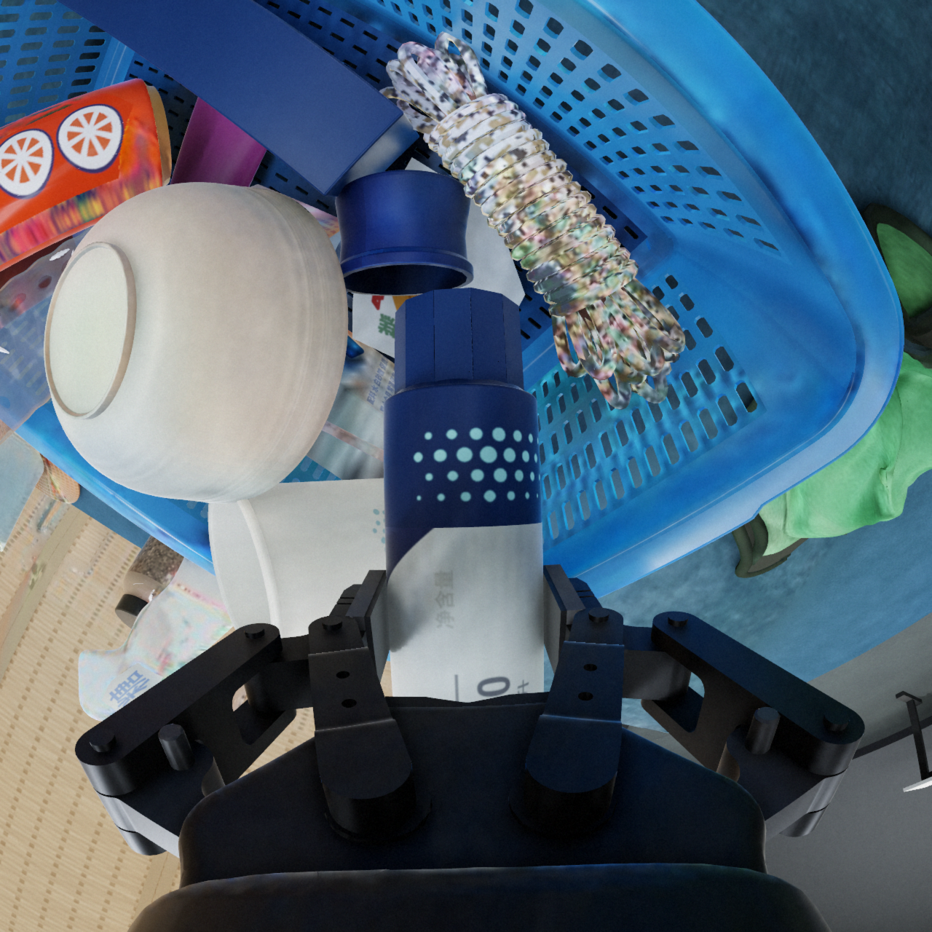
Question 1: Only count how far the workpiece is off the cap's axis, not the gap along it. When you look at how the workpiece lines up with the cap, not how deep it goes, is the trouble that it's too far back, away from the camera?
No
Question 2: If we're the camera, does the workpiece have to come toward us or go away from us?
away from us
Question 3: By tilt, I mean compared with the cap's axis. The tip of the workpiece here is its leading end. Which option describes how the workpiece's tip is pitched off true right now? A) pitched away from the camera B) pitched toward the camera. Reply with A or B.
A
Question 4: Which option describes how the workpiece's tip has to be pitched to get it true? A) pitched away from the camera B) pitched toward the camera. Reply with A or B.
B
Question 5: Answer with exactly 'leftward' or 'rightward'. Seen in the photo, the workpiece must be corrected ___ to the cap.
leftward
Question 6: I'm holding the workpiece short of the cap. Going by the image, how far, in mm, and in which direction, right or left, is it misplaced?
18.0 mm, right
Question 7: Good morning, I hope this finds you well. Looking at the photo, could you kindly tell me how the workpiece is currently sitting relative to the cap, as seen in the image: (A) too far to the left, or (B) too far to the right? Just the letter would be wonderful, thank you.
B
